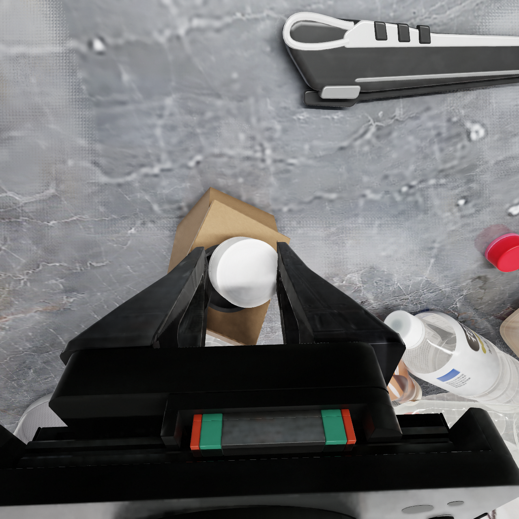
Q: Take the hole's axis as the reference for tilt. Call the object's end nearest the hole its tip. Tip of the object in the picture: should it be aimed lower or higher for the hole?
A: lower
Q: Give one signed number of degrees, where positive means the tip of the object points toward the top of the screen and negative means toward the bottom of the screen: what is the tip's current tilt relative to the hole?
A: 23
